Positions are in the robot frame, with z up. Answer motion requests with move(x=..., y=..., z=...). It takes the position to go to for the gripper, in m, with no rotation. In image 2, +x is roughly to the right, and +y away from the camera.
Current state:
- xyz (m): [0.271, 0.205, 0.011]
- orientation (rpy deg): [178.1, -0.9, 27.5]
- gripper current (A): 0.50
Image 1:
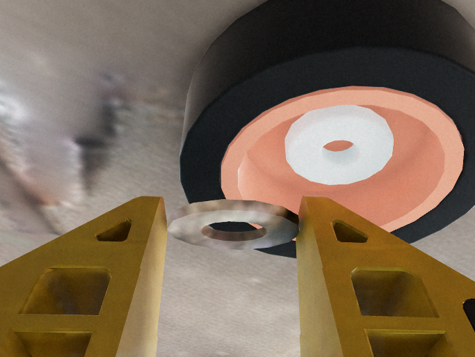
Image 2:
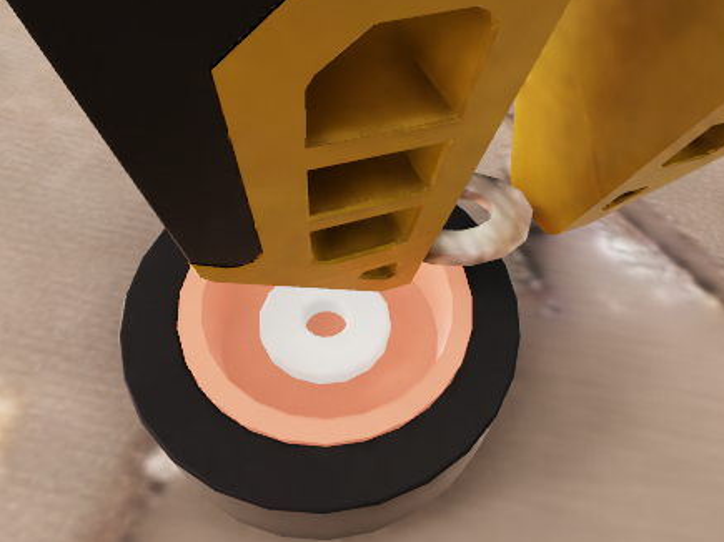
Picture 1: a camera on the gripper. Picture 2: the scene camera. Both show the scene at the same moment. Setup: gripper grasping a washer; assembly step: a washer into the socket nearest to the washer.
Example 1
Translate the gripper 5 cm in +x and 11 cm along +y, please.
move(x=0.321, y=0.315, z=0.011)
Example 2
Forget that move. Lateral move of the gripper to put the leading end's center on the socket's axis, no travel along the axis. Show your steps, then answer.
Now at [0.271, 0.205, 0.011]
Move by [-0.019, -0.010, 0.000]
x: 0.271 - 0.019 = 0.252
y: 0.205 - 0.010 = 0.195
z: 0.011 + 0.000 = 0.011
Answer: move(x=0.252, y=0.195, z=0.011)
